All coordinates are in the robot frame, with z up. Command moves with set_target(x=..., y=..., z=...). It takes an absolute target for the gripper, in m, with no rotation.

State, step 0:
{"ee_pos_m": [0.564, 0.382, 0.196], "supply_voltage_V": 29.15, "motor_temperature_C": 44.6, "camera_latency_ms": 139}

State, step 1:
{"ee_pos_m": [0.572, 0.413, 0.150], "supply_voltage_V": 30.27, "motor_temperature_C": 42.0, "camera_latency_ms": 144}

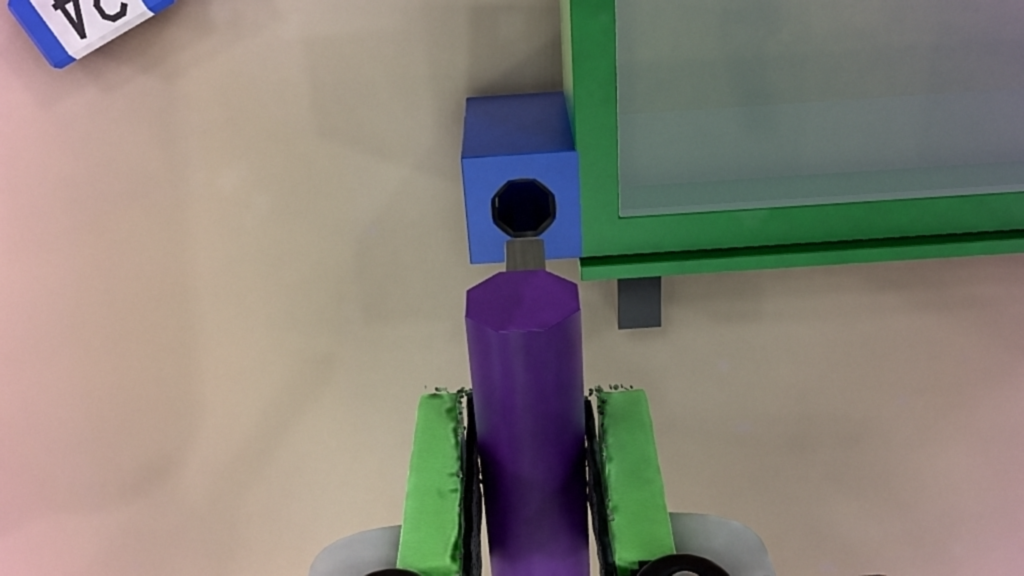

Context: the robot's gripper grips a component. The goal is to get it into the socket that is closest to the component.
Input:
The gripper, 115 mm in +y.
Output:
set_target(x=0.572, y=0.528, z=0.150)

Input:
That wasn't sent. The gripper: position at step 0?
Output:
[0.564, 0.382, 0.196]

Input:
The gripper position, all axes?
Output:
[0.572, 0.413, 0.150]
